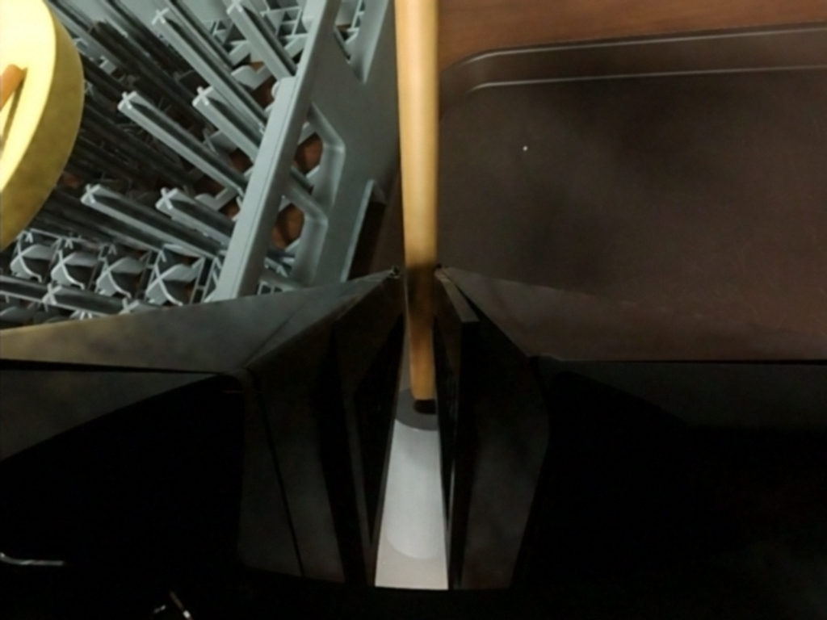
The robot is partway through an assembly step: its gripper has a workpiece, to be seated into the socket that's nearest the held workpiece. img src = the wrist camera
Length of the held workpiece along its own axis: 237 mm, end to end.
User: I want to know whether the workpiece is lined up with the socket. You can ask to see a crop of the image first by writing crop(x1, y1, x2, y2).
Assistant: crop(320, 290, 510, 480)
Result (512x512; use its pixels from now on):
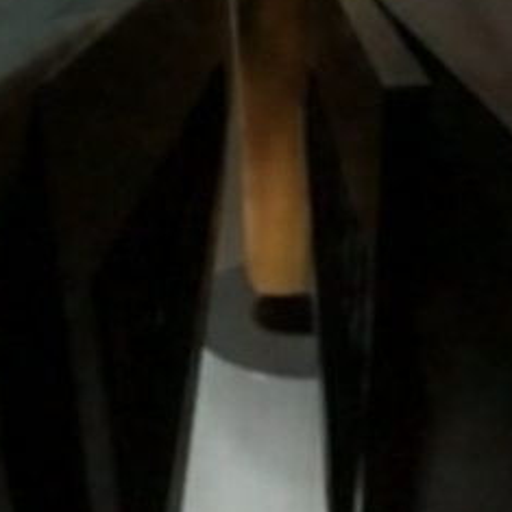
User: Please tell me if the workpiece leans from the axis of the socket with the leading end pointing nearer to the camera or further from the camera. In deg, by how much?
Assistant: Further, 15°
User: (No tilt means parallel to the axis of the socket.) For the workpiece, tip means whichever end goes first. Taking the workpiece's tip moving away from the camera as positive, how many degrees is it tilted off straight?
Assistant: 15°
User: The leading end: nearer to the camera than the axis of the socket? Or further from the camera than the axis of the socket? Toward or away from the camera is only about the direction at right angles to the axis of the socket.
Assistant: Nearer
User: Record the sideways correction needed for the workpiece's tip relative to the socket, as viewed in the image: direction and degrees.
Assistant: Left, 3°
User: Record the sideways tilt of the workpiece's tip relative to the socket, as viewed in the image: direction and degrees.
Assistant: Right, 3°
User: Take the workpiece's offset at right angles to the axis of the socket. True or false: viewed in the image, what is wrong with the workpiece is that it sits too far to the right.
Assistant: False
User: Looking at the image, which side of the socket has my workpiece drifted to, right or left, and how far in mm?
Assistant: Left, 2 mm
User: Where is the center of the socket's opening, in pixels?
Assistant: (292, 313)
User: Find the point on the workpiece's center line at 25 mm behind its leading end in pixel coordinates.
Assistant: (276, 95)
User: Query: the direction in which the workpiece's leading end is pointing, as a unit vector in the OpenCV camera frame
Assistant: [0.02, 0.85, 0.53]
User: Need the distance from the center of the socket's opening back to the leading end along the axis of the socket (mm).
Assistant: 10 mm
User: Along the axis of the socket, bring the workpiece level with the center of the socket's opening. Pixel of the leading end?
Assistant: (274, 354)
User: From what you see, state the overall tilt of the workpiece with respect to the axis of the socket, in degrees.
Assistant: 15°
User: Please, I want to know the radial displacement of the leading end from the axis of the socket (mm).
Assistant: 9 mm
